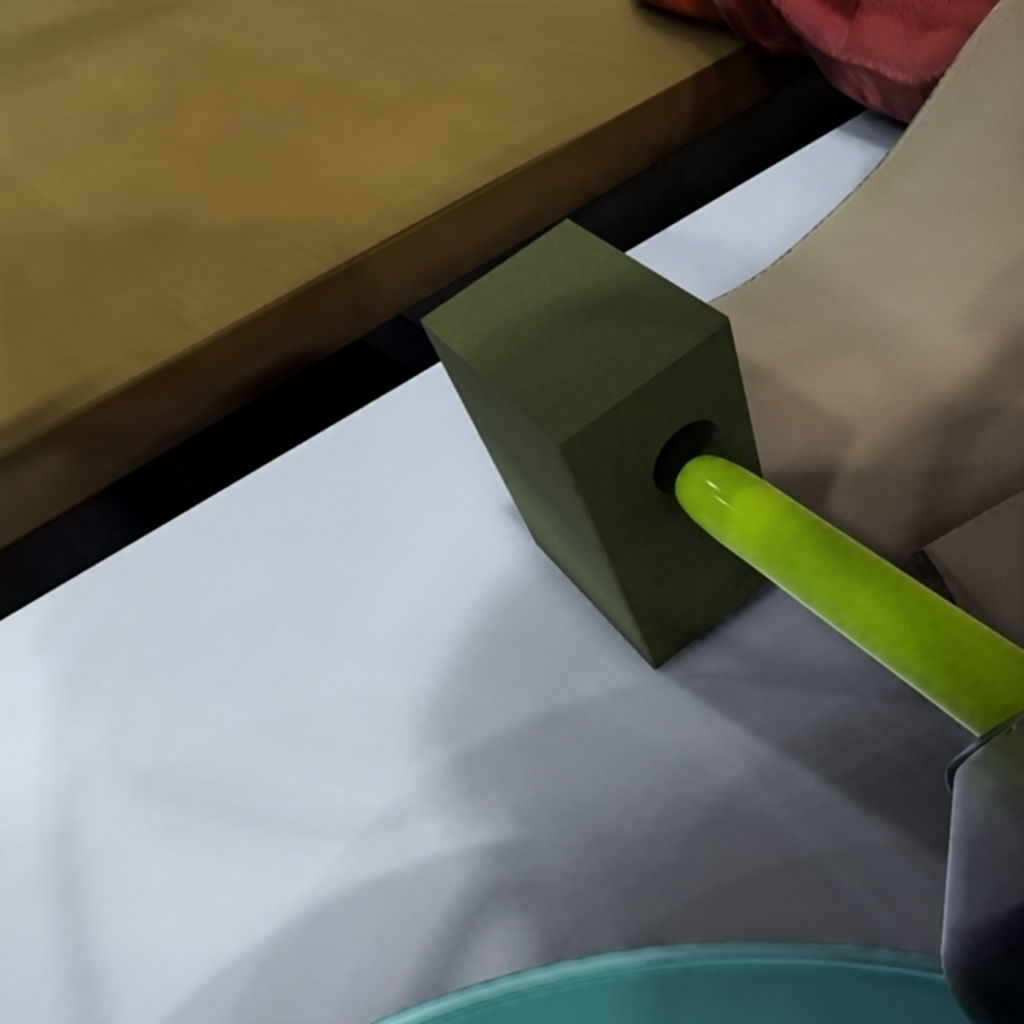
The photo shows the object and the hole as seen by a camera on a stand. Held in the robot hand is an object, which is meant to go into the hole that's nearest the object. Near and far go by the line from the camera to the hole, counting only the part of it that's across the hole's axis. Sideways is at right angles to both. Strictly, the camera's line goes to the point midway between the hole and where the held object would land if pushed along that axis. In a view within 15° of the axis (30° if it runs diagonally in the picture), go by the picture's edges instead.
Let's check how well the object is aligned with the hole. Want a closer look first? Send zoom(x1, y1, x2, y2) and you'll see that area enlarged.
zoom(560, 330, 920, 690)
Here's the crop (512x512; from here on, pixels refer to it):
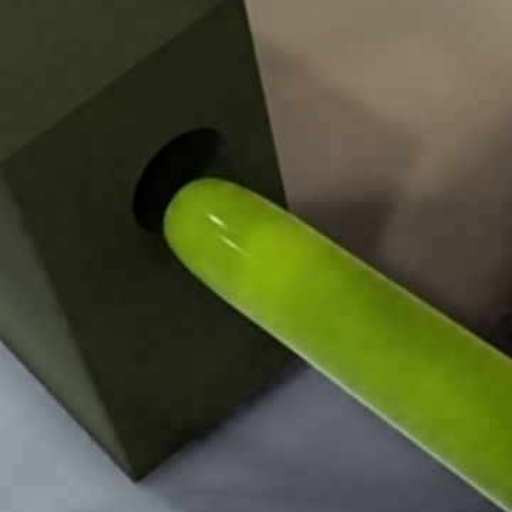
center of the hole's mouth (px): (181, 181)
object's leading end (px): (187, 207)
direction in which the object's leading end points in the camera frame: [-0.56, -0.50, 0.66]
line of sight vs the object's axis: 56 degrees
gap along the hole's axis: 1 mm
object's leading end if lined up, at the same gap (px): (189, 187)
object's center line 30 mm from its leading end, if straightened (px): (375, 360)
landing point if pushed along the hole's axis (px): (179, 202)
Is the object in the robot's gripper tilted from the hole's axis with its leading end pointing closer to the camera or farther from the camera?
closer
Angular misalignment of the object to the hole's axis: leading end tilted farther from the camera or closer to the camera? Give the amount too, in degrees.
closer, 2 degrees
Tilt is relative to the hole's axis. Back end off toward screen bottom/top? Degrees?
Toward screen top, 3°
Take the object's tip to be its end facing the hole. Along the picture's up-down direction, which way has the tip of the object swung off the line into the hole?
Downward
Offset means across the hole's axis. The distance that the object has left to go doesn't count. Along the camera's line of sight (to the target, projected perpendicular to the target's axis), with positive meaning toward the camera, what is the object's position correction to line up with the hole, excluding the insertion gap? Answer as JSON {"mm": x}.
{"mm": 2}
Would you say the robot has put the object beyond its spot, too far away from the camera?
Yes
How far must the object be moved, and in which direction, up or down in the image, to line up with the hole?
2 mm up
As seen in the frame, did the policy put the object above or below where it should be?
Below
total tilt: 4 degrees
